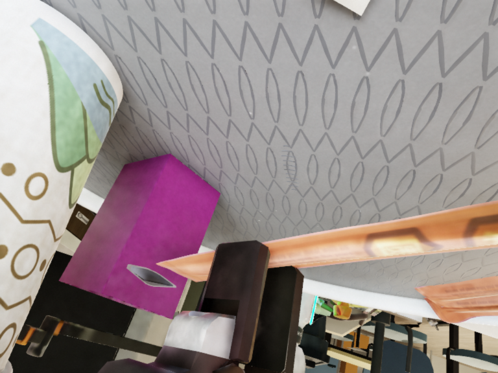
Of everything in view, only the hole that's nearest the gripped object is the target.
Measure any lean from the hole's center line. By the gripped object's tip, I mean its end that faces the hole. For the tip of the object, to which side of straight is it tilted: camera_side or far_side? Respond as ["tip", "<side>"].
["tip", "camera_side"]
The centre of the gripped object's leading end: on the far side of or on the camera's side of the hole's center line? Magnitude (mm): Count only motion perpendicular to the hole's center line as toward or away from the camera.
camera's side, 2.1 mm
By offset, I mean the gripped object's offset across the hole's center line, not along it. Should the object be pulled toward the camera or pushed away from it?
pushed
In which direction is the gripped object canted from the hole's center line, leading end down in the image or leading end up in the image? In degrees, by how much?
down, 11 degrees
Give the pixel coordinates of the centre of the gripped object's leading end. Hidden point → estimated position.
x=176, y=272
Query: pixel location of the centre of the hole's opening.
x=152, y=278
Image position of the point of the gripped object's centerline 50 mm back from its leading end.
x=263, y=260
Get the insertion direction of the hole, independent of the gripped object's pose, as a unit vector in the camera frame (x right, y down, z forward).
[-0.76, 0.08, 0.65]
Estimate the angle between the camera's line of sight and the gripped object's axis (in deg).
41 degrees
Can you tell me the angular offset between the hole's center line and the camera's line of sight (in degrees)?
34 degrees
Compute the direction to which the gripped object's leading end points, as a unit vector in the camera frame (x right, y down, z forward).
[-0.80, 0.25, 0.55]
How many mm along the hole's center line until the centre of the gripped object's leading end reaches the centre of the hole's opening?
21.2 mm
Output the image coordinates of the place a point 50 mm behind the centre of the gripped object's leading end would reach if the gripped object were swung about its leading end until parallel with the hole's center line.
x=258, y=285
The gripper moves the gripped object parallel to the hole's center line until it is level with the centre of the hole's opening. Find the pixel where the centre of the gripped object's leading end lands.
x=151, y=269
